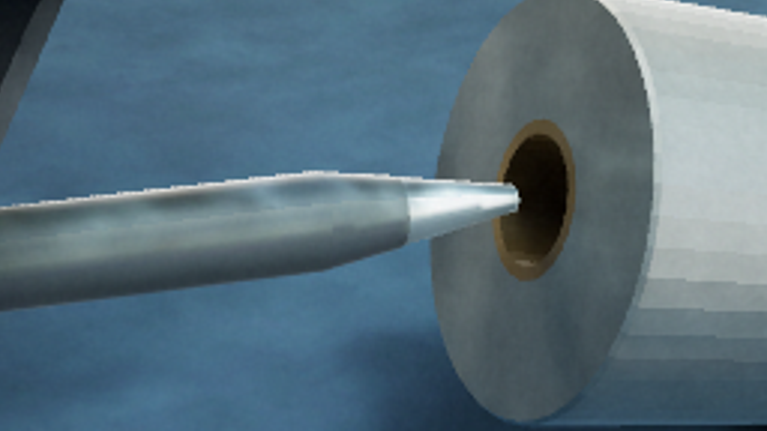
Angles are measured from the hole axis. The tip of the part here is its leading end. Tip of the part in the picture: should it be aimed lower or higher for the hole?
lower

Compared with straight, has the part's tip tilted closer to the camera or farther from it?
Closer to the camera.

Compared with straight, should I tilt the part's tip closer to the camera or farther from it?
Farther from the camera.

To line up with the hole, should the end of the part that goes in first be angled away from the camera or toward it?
away
